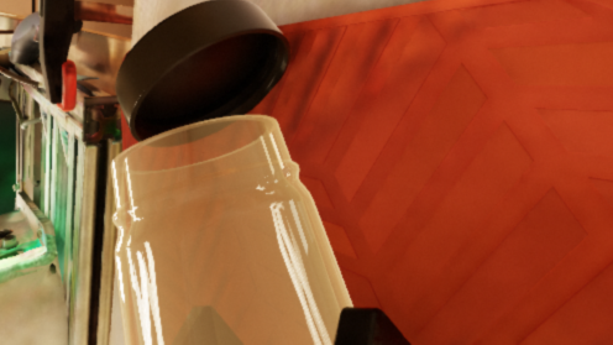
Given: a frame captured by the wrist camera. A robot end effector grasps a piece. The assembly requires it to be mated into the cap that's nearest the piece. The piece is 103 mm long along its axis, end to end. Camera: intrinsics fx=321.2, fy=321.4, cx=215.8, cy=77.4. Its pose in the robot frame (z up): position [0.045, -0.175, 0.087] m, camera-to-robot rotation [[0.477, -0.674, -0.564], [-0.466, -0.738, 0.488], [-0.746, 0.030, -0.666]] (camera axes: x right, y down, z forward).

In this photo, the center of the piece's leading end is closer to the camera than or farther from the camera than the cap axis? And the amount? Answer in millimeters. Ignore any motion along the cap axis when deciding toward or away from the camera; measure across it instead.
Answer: Farther, 2.6 mm

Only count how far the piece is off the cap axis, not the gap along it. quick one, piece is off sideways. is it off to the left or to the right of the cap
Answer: to the left

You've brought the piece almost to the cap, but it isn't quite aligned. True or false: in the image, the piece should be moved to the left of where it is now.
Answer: False

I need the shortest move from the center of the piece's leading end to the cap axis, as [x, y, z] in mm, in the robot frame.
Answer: [9.7, 0.0, -6.4]

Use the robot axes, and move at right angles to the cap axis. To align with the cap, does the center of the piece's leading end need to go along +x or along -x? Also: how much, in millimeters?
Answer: +x, 9.7 mm

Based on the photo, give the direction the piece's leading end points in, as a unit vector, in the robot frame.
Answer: [0.23, 0.97, -0.11]

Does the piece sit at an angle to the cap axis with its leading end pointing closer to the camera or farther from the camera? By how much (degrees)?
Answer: Closer, 5°

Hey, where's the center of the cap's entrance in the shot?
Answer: (216, 96)

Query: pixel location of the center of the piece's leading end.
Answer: (197, 148)

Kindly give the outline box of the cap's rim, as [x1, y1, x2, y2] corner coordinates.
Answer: [135, 33, 287, 145]

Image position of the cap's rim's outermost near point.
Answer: (197, 51)

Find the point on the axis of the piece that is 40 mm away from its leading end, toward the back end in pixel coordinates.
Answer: (241, 326)

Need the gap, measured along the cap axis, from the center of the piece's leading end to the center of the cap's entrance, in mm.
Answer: 9.3 mm

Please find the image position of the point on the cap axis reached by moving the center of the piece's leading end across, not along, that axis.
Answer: (233, 123)
